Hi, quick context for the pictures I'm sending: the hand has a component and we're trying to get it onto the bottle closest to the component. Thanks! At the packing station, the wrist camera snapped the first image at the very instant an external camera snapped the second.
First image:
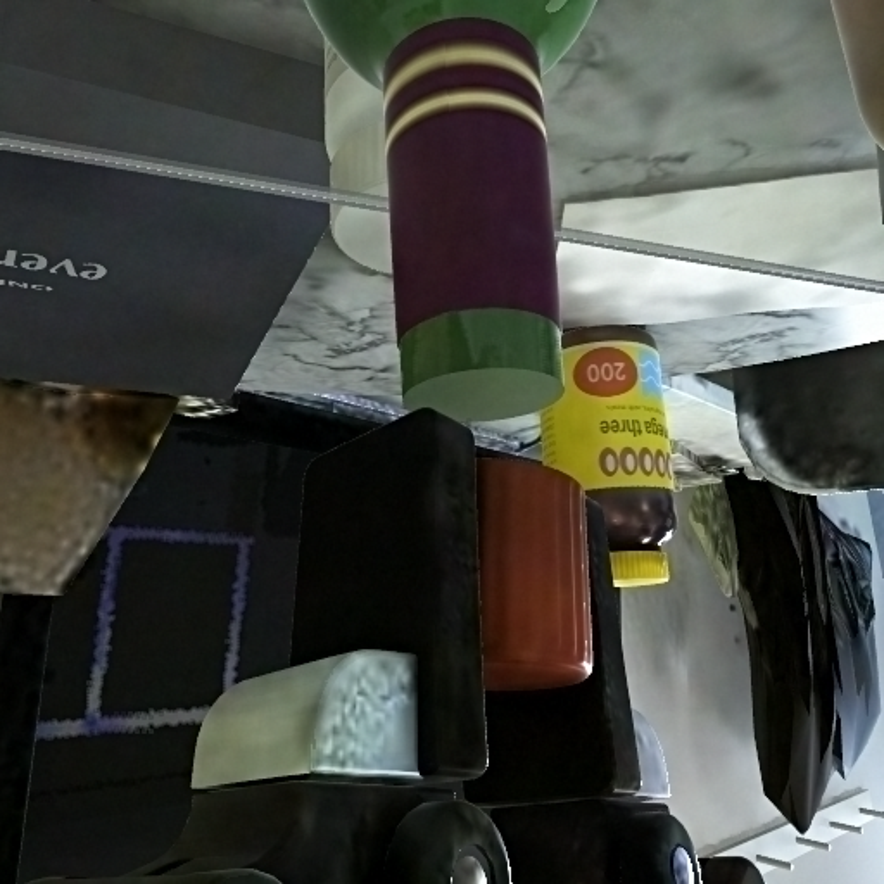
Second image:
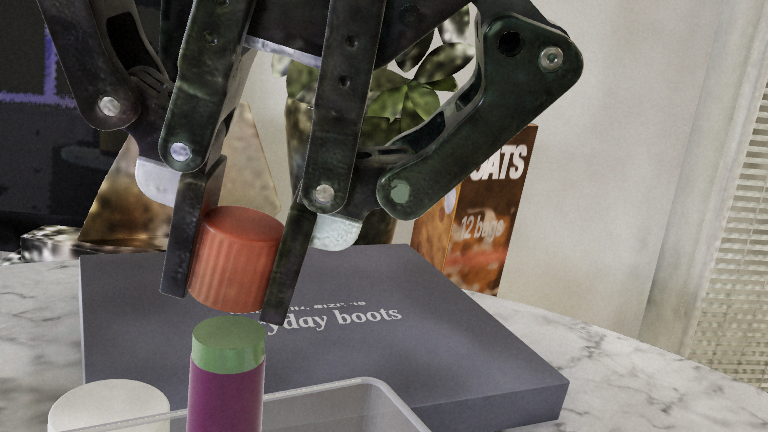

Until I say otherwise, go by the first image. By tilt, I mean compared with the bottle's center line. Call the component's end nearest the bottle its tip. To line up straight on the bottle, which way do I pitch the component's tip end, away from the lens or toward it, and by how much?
Toward the lens, 10°

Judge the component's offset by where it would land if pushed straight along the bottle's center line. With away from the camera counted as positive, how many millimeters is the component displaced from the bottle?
2 mm

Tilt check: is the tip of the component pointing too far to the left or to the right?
right

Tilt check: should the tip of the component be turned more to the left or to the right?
left

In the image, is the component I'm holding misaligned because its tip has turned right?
Yes
